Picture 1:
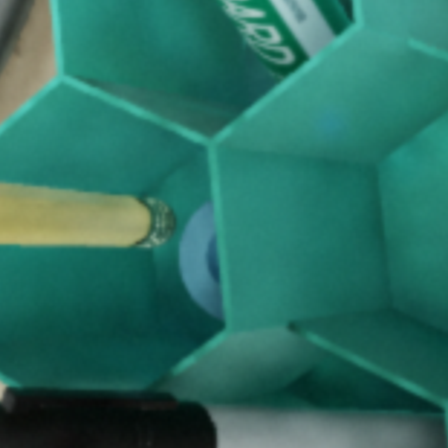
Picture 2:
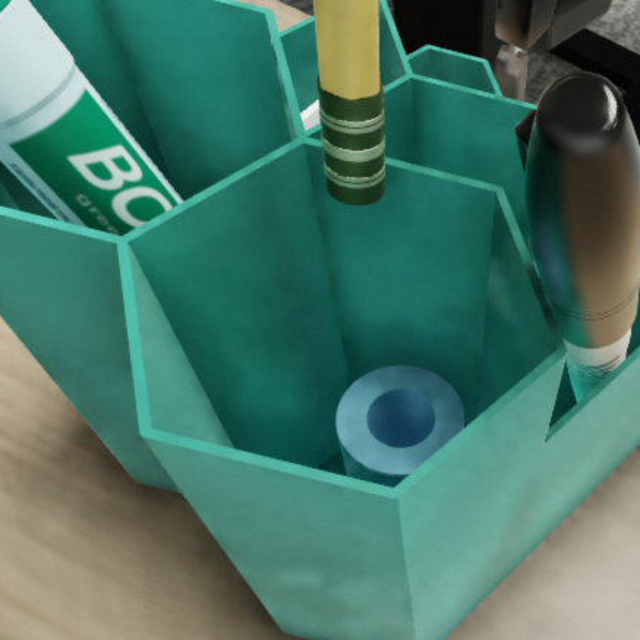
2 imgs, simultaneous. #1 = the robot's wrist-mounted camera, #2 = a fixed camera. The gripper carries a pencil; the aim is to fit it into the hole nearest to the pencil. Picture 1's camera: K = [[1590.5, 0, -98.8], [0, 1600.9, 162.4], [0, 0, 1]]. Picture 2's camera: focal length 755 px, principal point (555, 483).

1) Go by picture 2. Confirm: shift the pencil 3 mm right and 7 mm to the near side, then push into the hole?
No. Tilt the pencil's rear end 4 degrees left and 8 degrees to the near side, pivoting on its leading end. Then make that move, and push it straight in.
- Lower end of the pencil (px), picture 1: (153, 222)
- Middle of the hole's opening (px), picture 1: (238, 257)
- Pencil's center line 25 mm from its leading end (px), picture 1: (107, 220)
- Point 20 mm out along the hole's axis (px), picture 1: (196, 258)
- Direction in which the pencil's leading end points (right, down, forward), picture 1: [0.41, 0.05, 0.91]
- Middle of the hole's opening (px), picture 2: (401, 417)
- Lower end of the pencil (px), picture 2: (355, 189)
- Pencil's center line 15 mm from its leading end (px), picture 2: (350, 80)
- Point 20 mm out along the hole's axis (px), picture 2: (395, 357)
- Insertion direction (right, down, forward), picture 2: [-0.13, 0.43, 0.89]
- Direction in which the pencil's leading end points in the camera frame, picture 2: [-0.17, 0.57, 0.81]
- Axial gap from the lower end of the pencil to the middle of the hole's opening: 49 mm
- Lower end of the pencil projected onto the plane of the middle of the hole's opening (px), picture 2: (382, 386)
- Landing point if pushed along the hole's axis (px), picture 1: (264, 224)
